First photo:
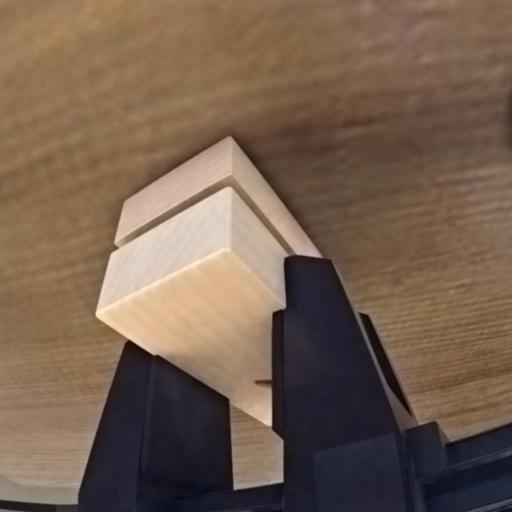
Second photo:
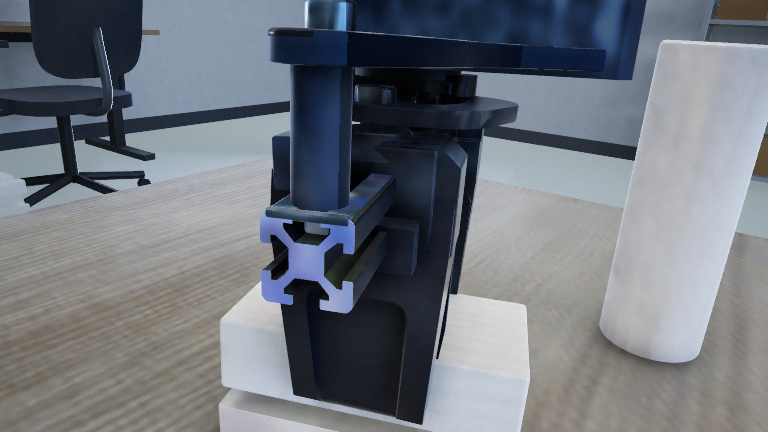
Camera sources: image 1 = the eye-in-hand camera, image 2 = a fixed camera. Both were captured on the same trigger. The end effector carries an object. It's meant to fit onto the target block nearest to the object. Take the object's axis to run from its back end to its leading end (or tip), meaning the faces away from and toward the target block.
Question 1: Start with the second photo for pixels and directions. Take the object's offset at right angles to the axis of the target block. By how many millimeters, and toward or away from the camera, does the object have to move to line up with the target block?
1.5 mm away from the camera.

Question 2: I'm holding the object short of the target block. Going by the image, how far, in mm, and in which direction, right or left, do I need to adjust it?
1.1 mm, left

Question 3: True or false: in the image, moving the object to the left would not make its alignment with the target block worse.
True

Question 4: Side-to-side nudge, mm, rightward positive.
-1.1 mm
